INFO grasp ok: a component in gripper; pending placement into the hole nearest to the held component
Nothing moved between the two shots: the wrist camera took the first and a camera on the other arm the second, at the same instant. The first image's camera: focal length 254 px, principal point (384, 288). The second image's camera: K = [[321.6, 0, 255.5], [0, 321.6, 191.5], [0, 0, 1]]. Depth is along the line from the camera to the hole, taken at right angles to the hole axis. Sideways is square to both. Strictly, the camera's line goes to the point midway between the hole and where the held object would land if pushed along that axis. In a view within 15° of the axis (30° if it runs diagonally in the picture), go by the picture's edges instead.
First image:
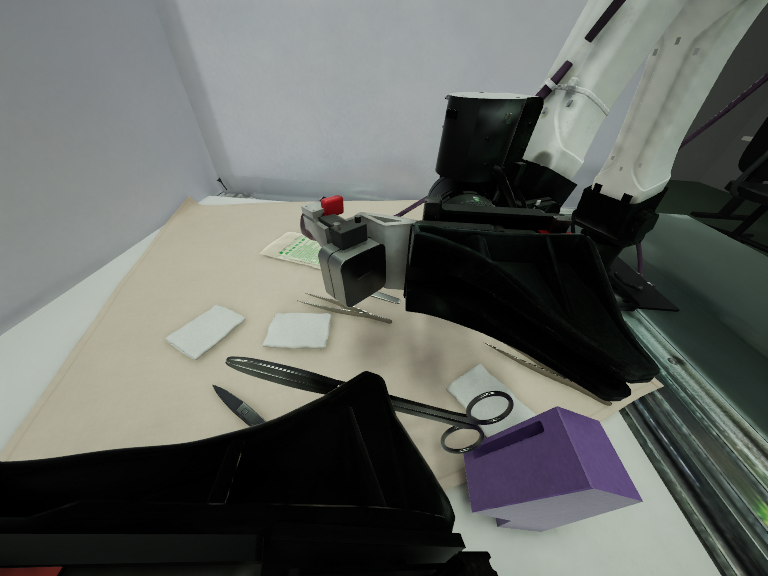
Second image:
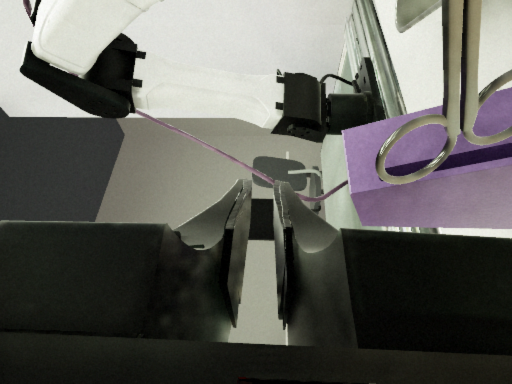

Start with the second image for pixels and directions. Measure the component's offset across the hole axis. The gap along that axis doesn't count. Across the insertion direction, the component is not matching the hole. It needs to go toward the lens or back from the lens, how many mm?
Back from the lens, 5.4 mm.
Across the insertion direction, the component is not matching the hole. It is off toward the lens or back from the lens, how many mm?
Toward the lens, 5.4 mm.
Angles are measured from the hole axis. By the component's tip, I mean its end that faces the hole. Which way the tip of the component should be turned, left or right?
It should be turned to the left.
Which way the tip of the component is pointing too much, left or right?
It points too much to the right.
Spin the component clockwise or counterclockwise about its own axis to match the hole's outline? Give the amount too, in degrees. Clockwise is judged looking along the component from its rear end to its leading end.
18° clockwise
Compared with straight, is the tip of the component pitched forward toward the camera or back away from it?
The tip is pitched forward toward the camera.
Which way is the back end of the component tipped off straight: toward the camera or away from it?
The back end is tipped away from the camera.
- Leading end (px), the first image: (493, 429)
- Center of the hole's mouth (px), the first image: (504, 441)
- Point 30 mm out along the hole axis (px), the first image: (465, 430)
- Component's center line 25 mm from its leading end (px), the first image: (462, 421)
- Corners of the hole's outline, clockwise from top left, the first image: (472, 449), (540, 419), (545, 431), (473, 459)
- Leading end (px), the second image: (459, 158)
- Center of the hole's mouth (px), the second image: (460, 159)
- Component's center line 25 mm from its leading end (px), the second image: (460, 109)
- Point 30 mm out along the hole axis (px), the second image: (467, 106)
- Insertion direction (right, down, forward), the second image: [0.42, 0.49, 0.76]
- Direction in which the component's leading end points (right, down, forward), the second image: [0.45, 0.53, 0.72]
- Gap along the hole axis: 8.7 mm
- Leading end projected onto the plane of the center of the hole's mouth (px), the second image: (457, 171)
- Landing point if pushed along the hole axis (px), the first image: (504, 432)
